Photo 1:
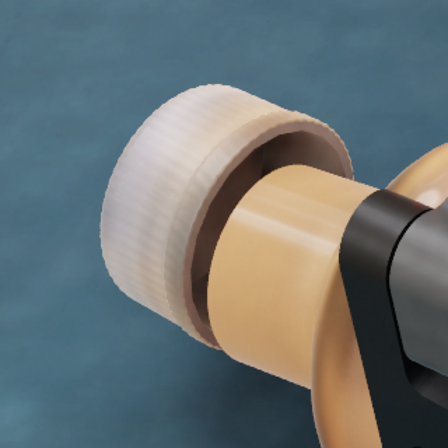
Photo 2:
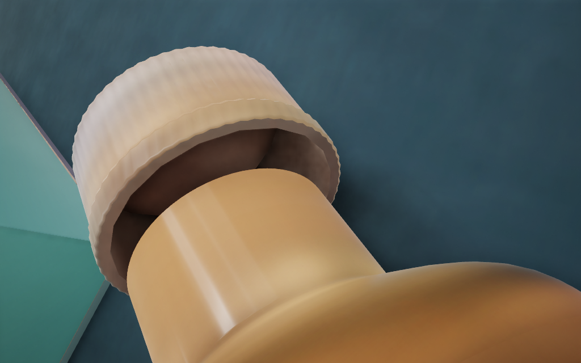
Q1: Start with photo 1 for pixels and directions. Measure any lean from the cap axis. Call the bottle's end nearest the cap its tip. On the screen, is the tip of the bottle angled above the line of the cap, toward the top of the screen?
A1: No
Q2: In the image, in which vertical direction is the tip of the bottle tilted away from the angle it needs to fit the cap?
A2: Down
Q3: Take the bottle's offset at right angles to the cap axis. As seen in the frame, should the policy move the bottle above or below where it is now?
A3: Above
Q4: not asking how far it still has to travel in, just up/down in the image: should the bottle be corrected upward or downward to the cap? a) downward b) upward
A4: b
